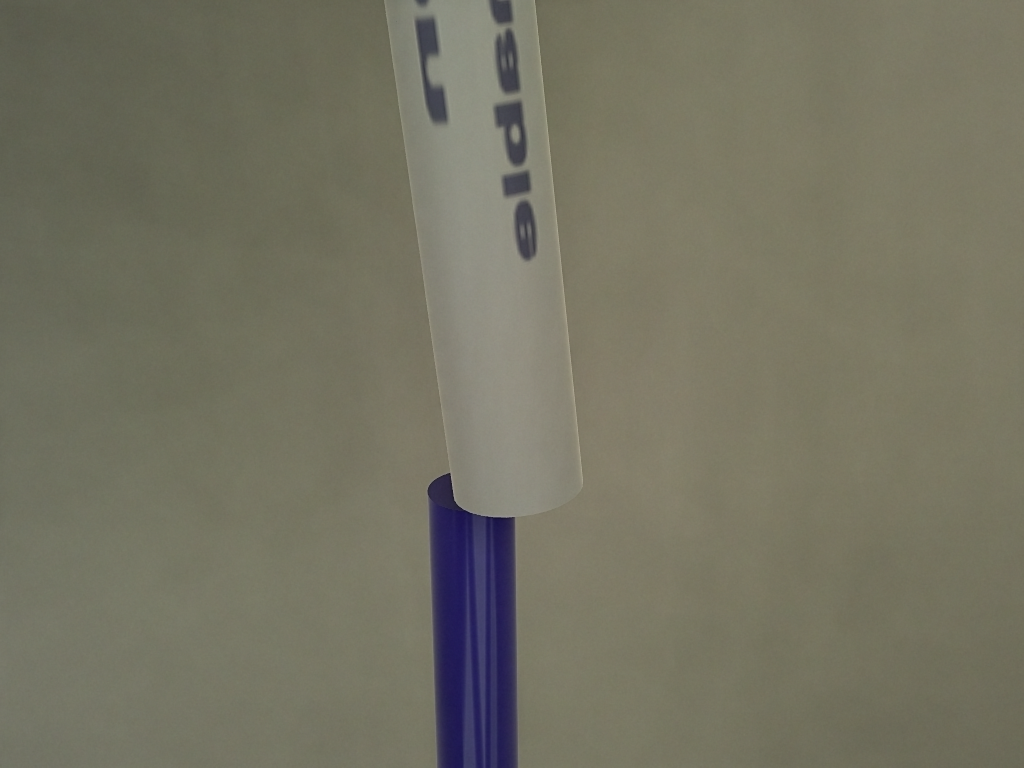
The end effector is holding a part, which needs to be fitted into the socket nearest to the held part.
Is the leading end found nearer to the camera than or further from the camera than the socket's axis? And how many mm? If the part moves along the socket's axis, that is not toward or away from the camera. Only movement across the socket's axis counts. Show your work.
Leading end at [471, 489], socket at [518, 487]
Gap along the axis ≈ 2.4 mm
Pushed straight in, it lands at [466, 457]
Its miss has a component of 36.7 px further from the camera
Scale that way ≈ 6.13 px/mm
Offset = 36.7 / 6.13 = 6.0 mm
=> further, 6.0 mm
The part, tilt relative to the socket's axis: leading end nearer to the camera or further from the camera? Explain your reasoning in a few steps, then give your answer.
Leading end at [471, 489]
20 mm back along its center line: [476, 725]
If it were straight, that would be at [504, 734]
The difference has a component of 11.0 px further from the camera
At about 8.13 px/mm, that's 11.0 / 8.13 = 1.4 mm
Its back end leans asin(1.4 / 20) = 4° that way, so its leading end points nearer to the camera
=> nearer
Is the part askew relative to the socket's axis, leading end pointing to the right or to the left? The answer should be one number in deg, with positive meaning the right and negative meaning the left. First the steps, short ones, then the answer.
Leading end at [471, 489]
20 mm back along its center line: [476, 725]
If it were straight, that would be at [504, 734]
The difference has a component of 27.0 px to the left
At about 13.44 px/mm, that's 27.0 / 13.44 = 2.0 mm
Its back end leans asin(2.0 / 20) = 6° that way, so its leading end points to the right
=> 6
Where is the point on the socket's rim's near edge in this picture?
[522, 511]
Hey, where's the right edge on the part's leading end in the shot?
[515, 487]
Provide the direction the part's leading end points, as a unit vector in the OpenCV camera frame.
[-0.01, -0.92, -0.39]
